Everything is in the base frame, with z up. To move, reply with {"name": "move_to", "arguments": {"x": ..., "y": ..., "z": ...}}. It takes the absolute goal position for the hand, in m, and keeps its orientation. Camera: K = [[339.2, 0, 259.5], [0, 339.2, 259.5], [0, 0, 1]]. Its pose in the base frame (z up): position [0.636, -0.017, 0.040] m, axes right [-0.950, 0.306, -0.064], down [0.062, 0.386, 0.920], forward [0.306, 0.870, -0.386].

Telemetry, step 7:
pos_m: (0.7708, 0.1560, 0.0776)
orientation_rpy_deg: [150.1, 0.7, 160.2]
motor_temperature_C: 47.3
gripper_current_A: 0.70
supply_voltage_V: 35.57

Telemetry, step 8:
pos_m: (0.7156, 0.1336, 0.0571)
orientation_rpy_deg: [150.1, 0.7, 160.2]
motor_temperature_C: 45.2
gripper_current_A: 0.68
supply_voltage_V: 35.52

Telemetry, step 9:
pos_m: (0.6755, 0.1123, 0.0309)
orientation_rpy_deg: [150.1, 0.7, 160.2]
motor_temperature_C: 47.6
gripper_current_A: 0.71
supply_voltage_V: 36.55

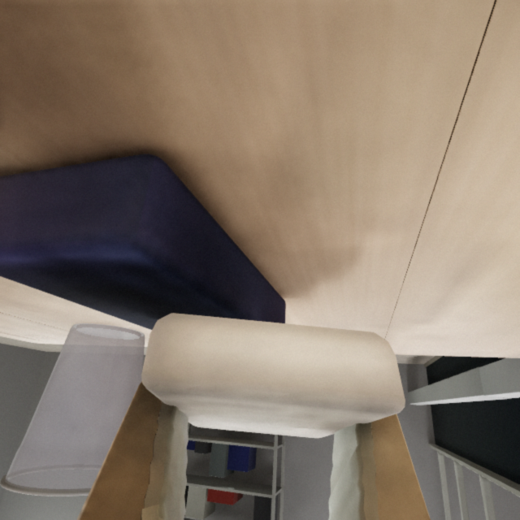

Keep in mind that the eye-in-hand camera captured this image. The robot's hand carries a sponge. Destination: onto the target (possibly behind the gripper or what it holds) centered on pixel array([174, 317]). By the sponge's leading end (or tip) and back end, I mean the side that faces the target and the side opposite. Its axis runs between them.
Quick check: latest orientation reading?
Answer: [150.1, 0.7, 160.2]
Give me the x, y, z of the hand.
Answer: (0.6755, 0.1123, 0.0309)
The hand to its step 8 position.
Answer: {"name": "move_to", "arguments": {"x": 0.7156, "y": 0.1336, "z": 0.0571}}
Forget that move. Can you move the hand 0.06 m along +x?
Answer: {"name": "move_to", "arguments": {"x": 0.7355, "y": 0.1123, "z": 0.0309}}
